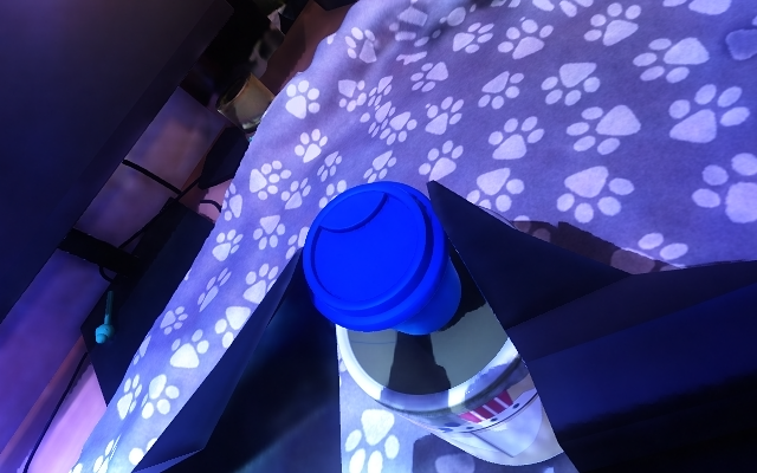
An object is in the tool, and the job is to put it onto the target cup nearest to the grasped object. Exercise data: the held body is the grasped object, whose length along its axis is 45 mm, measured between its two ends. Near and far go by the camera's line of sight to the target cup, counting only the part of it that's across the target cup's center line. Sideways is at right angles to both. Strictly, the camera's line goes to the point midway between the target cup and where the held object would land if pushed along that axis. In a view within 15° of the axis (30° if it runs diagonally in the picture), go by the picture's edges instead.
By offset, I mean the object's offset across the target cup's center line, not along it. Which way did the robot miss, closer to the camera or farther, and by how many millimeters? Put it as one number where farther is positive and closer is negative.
-4.7 mm
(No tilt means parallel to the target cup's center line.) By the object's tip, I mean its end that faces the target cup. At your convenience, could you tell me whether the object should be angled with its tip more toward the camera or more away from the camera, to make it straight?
Toward
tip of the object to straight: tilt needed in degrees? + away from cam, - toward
-14°
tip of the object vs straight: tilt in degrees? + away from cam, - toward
+14°
